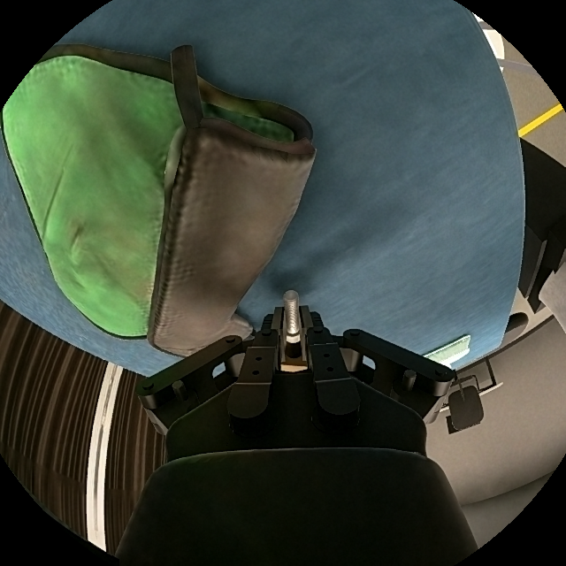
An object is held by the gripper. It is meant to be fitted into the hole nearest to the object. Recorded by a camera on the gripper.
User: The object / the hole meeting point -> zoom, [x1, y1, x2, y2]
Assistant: [240, 280, 340, 380]
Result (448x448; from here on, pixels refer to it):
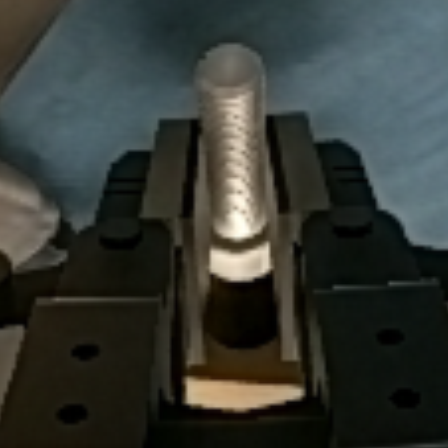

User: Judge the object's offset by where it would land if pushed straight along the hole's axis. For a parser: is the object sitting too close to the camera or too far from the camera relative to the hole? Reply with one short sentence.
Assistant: It is too far from the camera.

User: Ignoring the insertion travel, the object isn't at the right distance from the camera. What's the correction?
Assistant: Bring it closer to the camera.

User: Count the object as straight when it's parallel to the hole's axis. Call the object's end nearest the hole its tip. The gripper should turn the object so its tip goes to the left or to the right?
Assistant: So the tip goes to the right.

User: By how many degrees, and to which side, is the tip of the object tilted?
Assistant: 9° to the left
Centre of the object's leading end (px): (239, 244)
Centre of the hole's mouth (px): (245, 305)
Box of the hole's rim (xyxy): [198, 262, 293, 349]
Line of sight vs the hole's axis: 25°
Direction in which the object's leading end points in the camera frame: [0.06, 0.68, 0.73]
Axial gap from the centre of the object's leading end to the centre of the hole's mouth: 2 mm
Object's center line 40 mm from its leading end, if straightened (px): (192, 122)
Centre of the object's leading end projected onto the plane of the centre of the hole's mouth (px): (241, 249)
